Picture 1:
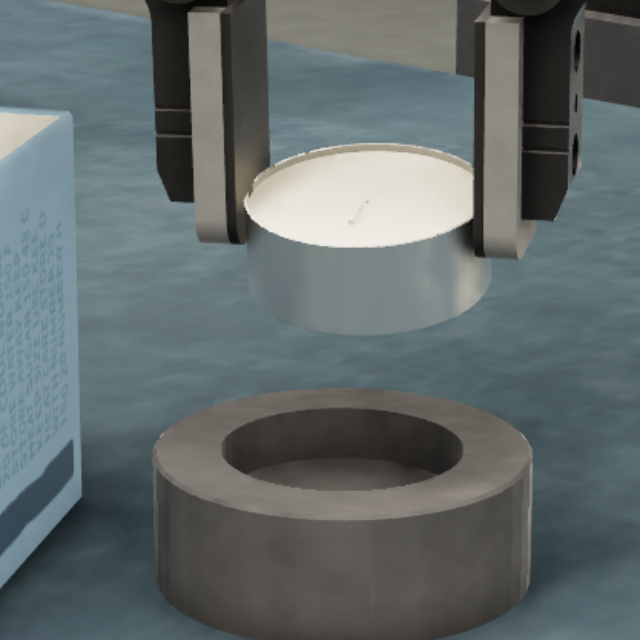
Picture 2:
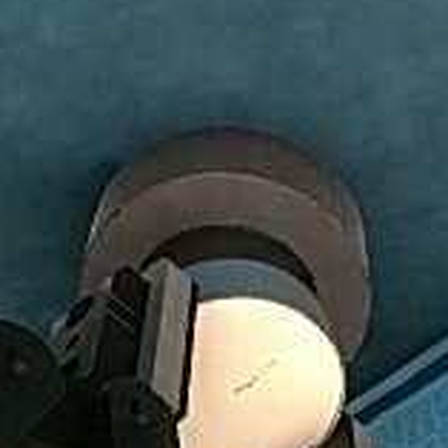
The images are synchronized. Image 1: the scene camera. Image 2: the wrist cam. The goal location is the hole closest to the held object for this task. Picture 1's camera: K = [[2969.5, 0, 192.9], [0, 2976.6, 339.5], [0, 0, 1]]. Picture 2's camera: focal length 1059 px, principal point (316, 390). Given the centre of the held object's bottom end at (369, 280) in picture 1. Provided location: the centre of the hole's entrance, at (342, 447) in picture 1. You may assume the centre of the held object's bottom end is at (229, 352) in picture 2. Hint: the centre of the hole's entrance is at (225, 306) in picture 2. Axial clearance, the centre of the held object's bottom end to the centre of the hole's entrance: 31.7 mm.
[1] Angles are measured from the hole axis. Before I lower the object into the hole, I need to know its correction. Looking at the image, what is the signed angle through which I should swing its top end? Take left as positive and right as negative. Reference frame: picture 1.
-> -2°
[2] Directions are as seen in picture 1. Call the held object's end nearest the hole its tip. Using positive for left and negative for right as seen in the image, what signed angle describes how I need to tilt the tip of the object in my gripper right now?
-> 2°
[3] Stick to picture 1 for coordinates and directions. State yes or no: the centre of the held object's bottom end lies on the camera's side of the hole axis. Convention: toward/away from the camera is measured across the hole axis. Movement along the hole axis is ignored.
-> Yes
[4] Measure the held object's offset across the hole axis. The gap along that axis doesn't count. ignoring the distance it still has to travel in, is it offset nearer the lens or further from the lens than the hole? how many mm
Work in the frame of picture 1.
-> nearer the lens, 10.7 mm
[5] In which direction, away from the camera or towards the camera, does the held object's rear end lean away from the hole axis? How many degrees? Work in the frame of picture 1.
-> Towards, 10 deg
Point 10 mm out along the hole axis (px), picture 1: (342, 389)
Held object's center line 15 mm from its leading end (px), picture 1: (366, 193)
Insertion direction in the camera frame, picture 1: [0.01, 0.95, 0.31]
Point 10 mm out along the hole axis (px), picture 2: (223, 333)
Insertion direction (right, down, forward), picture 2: [-0.02, -0.62, 0.78]
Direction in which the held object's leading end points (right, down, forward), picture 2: [-0.16, -0.52, 0.84]
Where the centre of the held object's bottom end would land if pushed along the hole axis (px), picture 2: (235, 261)
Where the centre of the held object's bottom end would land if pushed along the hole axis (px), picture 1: (368, 470)
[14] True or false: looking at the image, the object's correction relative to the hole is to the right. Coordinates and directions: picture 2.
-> False
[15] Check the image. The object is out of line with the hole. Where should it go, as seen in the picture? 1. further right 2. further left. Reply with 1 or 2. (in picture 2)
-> 2
